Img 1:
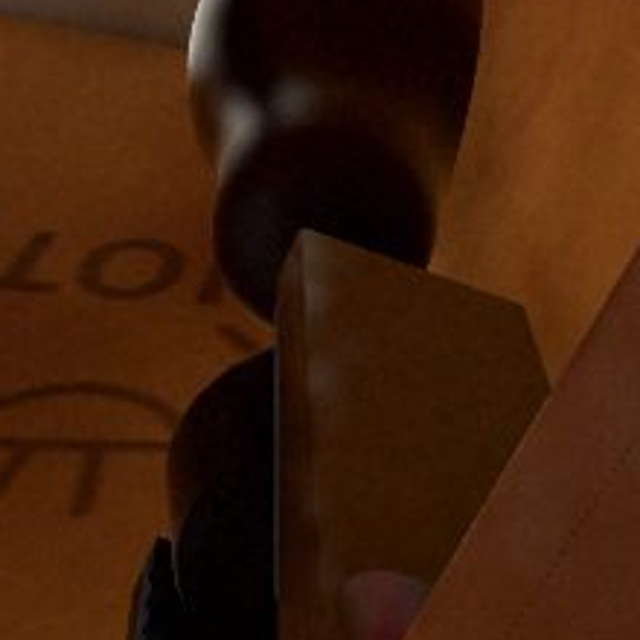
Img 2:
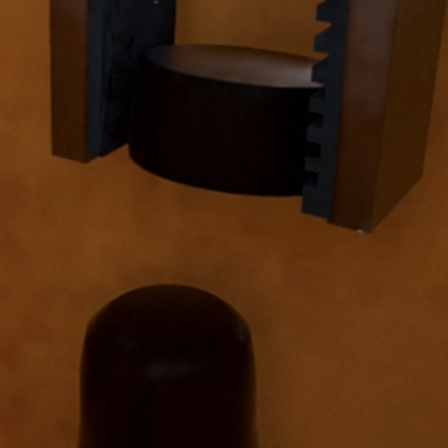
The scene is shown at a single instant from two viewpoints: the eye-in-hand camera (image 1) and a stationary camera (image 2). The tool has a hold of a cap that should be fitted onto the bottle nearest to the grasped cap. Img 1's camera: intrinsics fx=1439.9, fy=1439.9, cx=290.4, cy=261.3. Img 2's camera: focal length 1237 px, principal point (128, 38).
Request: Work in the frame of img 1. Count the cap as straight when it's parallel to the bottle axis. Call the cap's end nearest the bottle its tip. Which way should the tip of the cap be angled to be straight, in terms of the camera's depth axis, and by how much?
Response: Away from the camera, 3°
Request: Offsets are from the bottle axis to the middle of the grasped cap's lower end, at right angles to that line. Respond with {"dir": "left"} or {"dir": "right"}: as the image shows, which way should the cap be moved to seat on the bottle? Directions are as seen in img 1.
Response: {"dir": "left"}
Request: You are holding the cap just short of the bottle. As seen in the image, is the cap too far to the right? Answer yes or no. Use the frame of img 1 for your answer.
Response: Yes
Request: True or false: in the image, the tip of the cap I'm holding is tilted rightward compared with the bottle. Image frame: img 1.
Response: False
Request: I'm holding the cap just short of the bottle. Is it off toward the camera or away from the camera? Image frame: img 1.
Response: It's off away from the camera.
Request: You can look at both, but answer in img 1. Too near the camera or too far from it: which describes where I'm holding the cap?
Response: Too far from it.
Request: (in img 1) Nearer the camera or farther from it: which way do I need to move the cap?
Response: Nearer the camera.
